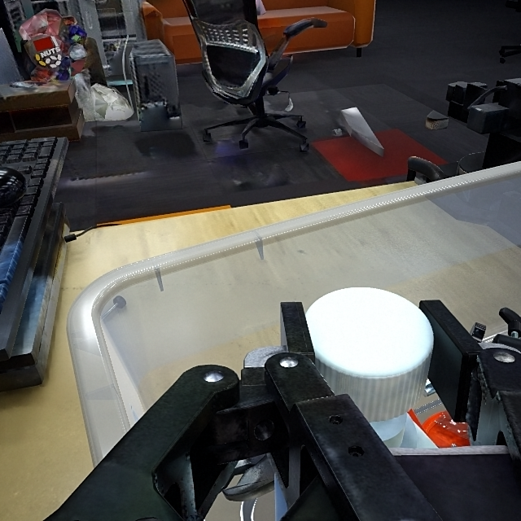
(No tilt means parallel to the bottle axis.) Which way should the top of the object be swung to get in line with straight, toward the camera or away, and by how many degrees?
Away from the camera, 3°

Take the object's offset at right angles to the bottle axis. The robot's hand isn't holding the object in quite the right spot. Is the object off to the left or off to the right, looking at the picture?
It's off to the left.

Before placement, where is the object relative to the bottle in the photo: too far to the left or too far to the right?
It's too far to the left.

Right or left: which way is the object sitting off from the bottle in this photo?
left

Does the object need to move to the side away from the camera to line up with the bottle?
Yes
